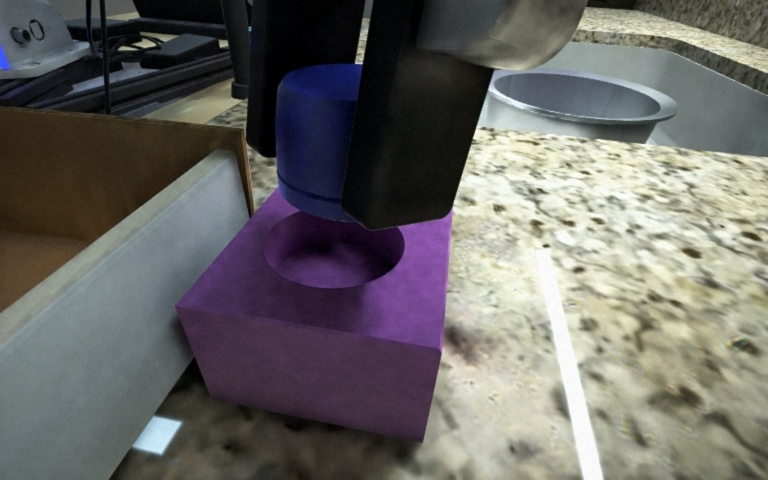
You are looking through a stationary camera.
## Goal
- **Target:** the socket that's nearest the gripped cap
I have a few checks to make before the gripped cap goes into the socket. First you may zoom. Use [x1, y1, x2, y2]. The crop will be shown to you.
[190, 80, 500, 390]
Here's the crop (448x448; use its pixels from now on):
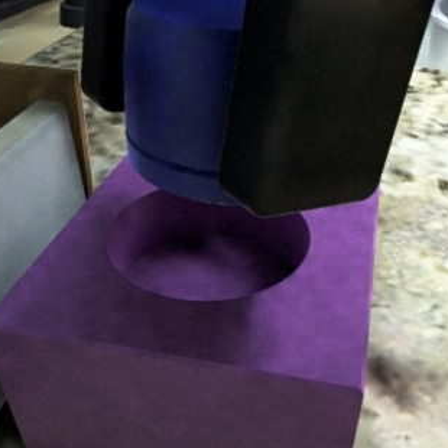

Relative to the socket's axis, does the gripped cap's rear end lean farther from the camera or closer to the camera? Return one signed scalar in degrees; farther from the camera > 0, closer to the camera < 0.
0

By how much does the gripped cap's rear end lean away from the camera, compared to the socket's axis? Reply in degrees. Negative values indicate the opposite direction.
0
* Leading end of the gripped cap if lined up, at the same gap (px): [207, 152]
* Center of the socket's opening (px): [210, 232]
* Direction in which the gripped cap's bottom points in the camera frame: [-0.04, 0.80, 0.60]
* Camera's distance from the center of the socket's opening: 9.2 cm
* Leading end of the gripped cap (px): [237, 150]
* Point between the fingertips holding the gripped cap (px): [212, 144]
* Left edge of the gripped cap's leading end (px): [129, 151]
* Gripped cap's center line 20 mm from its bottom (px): [237, 12]

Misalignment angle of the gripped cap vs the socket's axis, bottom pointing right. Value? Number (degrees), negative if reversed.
0

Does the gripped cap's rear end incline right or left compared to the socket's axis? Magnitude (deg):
0°
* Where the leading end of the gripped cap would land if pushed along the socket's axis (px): [237, 230]
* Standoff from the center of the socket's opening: 0.0147 m
